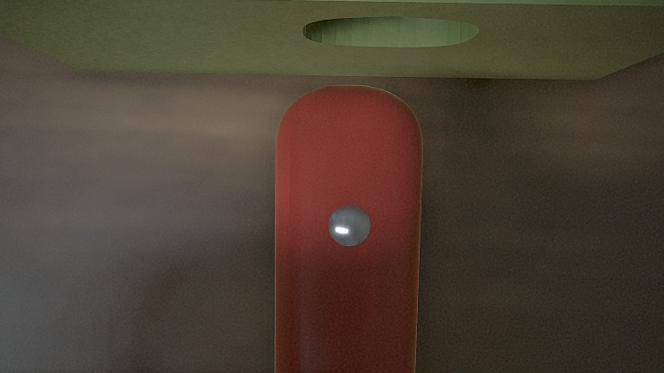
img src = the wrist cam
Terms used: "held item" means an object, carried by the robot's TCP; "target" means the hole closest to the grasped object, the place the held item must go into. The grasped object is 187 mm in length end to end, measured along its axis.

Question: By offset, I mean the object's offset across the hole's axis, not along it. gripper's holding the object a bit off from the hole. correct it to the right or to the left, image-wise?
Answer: to the right

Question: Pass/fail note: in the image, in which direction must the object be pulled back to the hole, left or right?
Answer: Right

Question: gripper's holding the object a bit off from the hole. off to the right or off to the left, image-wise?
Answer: to the left

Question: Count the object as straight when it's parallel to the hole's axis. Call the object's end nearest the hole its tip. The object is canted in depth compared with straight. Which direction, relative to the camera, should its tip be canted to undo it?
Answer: Toward the camera

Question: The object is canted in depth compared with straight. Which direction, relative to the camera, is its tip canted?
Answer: Away from the camera

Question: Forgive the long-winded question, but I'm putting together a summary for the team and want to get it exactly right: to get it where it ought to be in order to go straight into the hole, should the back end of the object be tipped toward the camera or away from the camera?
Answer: Away
